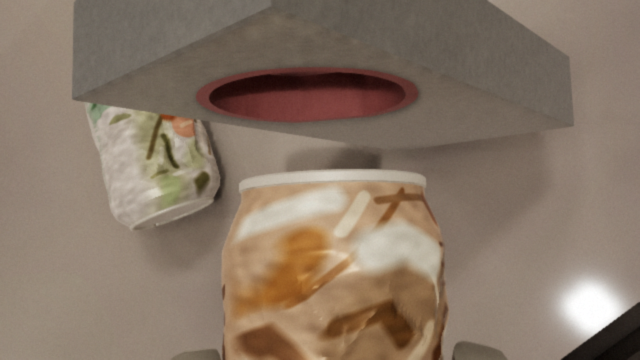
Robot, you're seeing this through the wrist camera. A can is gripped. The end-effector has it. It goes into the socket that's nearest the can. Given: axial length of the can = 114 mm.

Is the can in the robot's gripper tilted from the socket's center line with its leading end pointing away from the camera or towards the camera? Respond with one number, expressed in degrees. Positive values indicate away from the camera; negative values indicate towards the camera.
1
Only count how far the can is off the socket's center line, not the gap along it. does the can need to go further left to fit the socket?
yes
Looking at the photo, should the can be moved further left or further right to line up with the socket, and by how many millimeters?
Further left, 7 mm
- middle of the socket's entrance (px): [308, 100]
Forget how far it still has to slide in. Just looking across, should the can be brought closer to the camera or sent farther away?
farther away
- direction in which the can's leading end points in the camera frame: [-0.03, -0.99, 0.11]
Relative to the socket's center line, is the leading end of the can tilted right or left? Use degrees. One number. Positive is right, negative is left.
0
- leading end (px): [332, 181]
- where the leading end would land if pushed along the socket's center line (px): [329, 87]
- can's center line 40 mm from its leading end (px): [336, 318]
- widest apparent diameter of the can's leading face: 186 px
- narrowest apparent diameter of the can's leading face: 21 px
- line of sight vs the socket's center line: 76°
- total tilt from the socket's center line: 1°
